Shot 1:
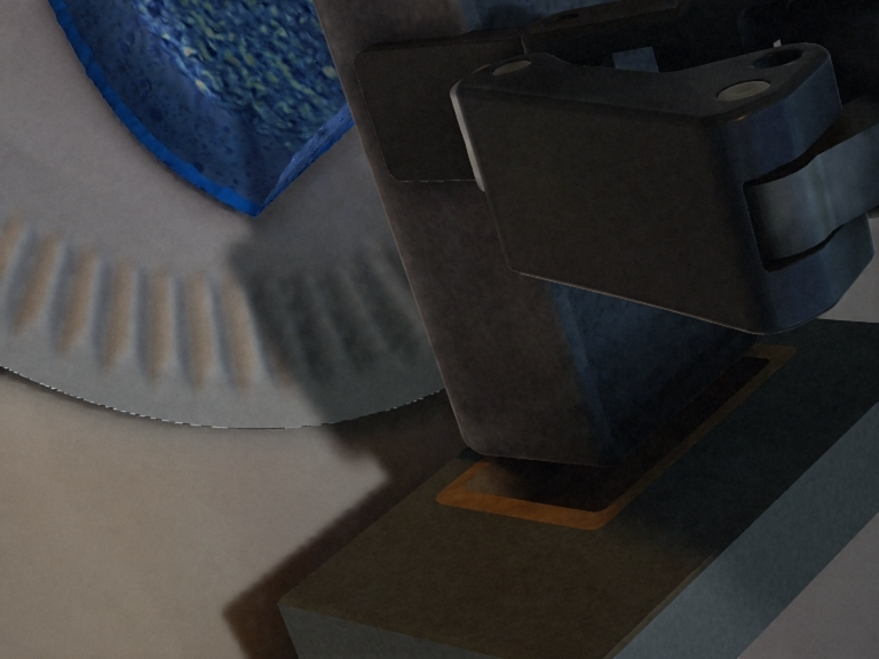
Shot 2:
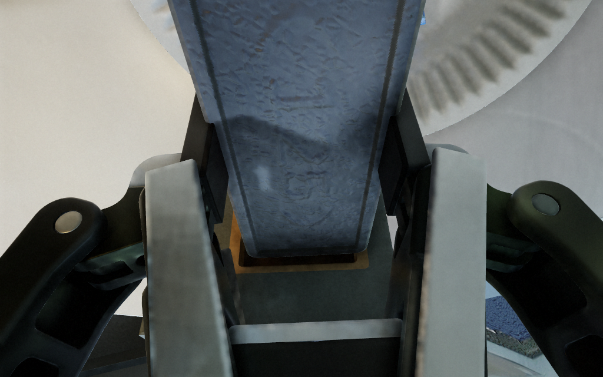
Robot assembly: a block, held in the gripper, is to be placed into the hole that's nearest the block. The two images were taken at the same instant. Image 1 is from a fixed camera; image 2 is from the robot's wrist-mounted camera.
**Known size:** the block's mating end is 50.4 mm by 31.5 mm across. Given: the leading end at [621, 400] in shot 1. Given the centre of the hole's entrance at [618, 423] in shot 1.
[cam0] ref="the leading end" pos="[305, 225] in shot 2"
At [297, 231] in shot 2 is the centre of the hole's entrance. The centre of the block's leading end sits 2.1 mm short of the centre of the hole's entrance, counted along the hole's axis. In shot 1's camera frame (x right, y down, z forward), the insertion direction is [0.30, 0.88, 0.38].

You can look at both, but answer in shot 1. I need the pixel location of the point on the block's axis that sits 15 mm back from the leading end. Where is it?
[597, 324]
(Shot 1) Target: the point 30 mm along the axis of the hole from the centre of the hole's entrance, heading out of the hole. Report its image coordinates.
[570, 270]
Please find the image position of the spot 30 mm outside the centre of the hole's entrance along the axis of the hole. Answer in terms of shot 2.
[292, 193]
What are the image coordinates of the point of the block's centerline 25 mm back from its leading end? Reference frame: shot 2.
[304, 192]
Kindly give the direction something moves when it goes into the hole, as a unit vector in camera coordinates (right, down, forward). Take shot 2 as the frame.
[0.05, 0.59, 0.81]
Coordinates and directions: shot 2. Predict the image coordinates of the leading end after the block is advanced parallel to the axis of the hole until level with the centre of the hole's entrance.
[305, 228]
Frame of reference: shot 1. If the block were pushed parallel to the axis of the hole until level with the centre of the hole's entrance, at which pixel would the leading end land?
[624, 411]
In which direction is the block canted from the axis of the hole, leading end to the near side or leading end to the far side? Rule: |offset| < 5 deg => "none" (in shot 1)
none
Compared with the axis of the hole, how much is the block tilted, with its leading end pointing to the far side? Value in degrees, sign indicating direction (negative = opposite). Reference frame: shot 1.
-2
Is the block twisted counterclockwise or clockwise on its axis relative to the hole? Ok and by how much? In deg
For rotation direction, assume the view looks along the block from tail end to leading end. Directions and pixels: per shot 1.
counterclockwise, 1 deg
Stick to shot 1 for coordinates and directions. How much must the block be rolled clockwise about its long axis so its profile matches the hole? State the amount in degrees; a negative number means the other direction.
1
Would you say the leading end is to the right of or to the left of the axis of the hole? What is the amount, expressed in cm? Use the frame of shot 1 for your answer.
right, 0.17 cm
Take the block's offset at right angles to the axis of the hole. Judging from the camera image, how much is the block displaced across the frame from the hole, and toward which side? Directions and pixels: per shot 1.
1.7 mm toward the right
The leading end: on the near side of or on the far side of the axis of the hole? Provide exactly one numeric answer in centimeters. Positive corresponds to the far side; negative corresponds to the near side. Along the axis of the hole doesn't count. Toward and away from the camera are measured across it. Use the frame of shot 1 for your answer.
0.40
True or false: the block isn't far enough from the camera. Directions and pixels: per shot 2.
False
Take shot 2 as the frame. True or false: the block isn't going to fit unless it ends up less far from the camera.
True
